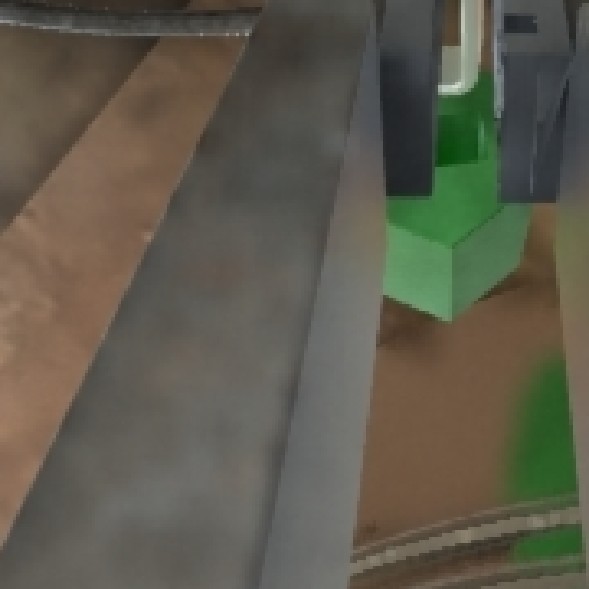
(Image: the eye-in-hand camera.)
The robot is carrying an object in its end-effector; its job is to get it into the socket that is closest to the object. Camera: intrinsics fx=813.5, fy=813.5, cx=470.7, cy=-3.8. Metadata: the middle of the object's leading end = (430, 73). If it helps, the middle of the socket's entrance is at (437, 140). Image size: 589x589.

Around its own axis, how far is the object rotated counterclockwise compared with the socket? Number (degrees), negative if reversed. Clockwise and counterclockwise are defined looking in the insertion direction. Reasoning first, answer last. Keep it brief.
Across its leading end, its midline runs from (390, 70) to (470, 76)
Matched to the socket, that would run from (389, 78) to (469, 68)
So it's rolled about 15° clockwise
So: -15

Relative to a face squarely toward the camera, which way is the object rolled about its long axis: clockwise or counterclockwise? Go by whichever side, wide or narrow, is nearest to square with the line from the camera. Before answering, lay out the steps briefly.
Across its leading end, its midline runs from (390, 70) to (470, 76)
Square to the camera, that would run from (389, 75) to (470, 71)
So it's rolled about 10° clockwise
So: clockwise

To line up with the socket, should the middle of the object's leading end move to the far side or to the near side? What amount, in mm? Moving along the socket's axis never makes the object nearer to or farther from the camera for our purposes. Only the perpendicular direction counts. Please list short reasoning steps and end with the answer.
Leading end at (430, 73), socket at (437, 140)
Gap along the axis ≈ 17.3 mm
Pushed straight in, it lands at (431, 124)
Its miss has a component of 16.6 px to the far side
Scale that way ≈ 5.45 px/mm
Offset = 16.6 / 5.45 = 3.0 mm
So: 3.0 mm to the near side

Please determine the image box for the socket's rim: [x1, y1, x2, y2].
[386, 110, 489, 173]

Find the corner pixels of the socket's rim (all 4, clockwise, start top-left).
(386, 122), (480, 110), (489, 160), (391, 173)
